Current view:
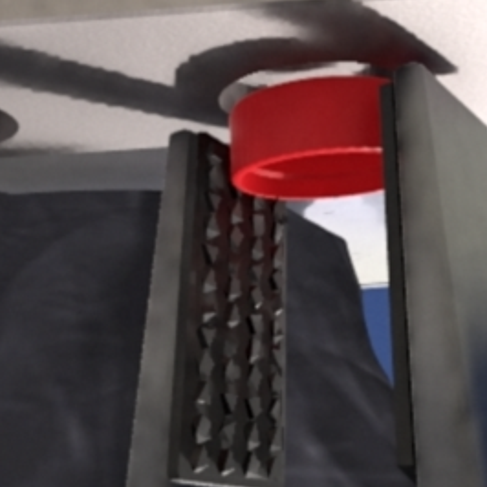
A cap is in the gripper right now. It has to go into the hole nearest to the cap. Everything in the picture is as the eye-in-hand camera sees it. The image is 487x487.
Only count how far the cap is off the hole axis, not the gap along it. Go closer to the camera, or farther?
Farther.

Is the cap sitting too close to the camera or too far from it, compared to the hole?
Too close

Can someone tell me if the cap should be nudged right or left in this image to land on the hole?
It should be nudged left.

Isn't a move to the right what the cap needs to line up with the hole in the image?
No
